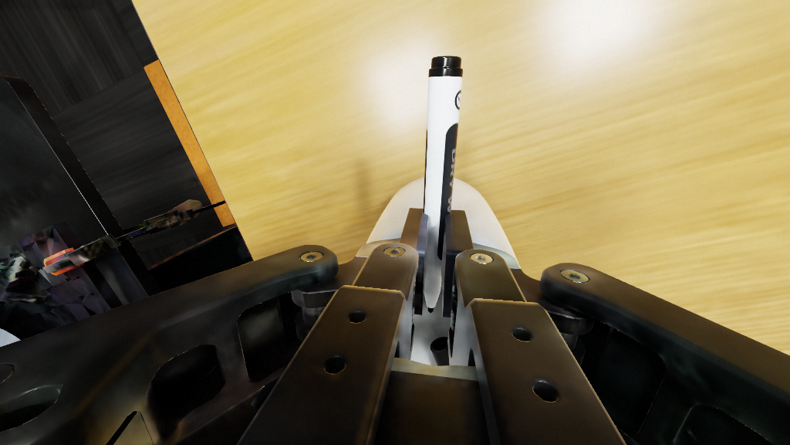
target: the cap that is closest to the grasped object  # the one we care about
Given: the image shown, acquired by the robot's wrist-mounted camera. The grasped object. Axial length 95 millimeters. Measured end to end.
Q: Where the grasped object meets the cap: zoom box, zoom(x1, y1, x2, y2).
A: zoom(360, 260, 480, 380)
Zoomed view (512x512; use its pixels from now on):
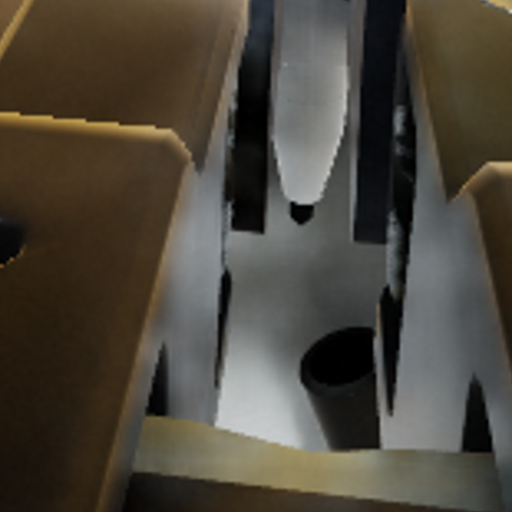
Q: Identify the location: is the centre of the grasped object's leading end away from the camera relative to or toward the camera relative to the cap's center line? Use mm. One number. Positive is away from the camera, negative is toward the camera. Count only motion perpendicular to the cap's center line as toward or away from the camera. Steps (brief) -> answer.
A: Leading end at (300, 226), cap at (344, 358)
Gap along the axis ≈ 13.1 mm
Pushed straight in, it lands at (342, 335)
Its miss has a component of 22.4 px away from the camera
Scale that way ≈ 6.37 px/mm
Offset = 22.4 / 6.37 = 3.5 mm
Answer: 3.5
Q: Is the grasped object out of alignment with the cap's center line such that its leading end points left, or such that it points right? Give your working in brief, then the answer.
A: Leading end at (300, 226)
20 mm back along its center line: (311, 52)
If it were straight, that would be at (231, 50)
The difference has a component of 72.0 px right
At about 10.6 px/mm, that's 72.0 / 10.6 = 6.8 mm
Its tail end leans asin(6.8 / 20) = 20° that way, so its leading end points left
Answer: Left
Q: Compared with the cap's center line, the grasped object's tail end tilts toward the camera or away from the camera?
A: Toward
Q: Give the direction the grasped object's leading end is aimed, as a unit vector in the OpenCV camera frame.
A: [0.00, 0.92, 0.38]
